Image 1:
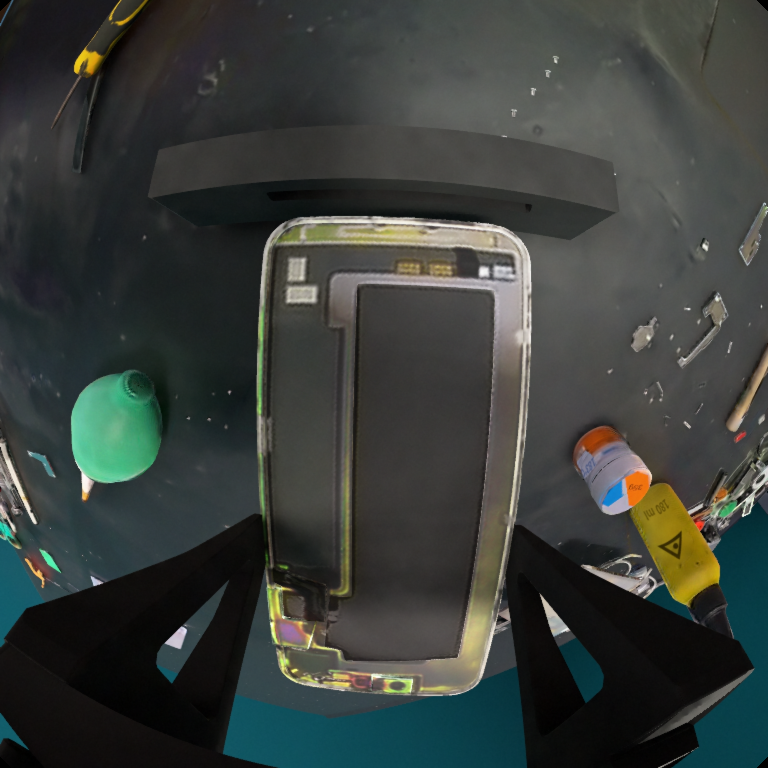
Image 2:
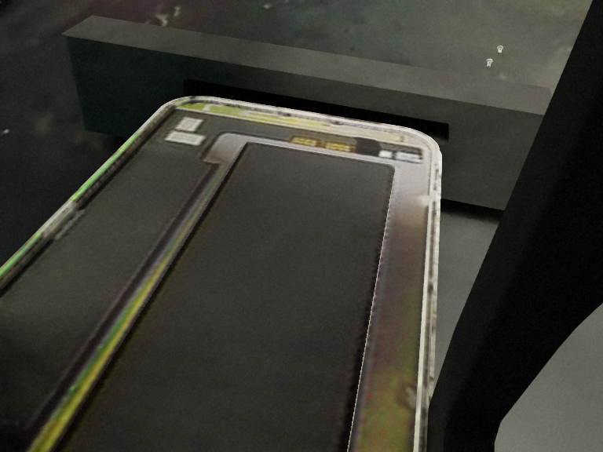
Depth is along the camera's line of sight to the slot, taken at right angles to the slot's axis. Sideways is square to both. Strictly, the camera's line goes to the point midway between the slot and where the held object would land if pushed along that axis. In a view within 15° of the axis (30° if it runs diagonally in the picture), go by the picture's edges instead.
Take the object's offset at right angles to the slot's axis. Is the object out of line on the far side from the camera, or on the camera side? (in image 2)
On the camera side, 2.9 mm.
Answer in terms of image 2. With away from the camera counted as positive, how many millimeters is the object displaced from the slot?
-2.9 mm
